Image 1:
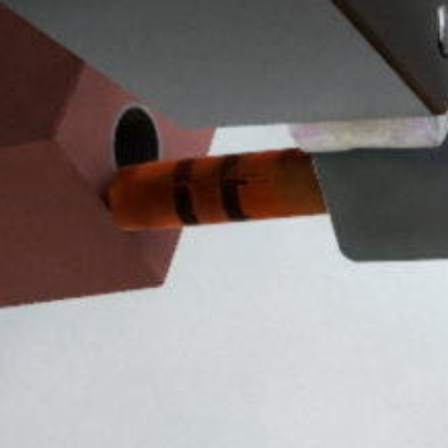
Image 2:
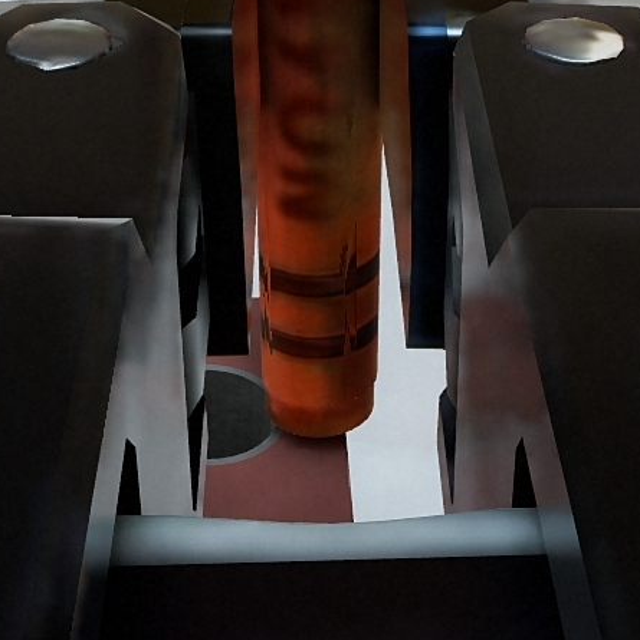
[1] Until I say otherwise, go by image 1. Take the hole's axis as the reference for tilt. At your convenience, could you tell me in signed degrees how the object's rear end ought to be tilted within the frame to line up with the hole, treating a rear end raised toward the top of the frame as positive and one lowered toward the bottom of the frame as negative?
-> +3°

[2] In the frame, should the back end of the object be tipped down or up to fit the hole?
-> up

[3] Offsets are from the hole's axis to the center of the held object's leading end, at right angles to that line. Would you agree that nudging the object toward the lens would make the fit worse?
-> Yes

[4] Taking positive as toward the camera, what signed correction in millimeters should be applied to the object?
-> -7.8 mm

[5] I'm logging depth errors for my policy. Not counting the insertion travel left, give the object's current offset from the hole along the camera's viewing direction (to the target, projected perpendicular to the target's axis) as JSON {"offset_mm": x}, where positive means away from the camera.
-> {"offset_mm": -7.8}

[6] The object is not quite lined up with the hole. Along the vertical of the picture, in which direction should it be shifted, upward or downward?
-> Upward

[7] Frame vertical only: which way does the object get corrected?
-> Toward the top

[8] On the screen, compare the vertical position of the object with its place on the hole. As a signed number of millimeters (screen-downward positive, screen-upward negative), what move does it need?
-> -6.2 mm

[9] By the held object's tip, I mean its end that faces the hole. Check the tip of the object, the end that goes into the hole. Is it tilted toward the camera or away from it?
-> Toward the camera

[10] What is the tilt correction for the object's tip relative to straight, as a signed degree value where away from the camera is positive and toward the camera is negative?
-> +8°
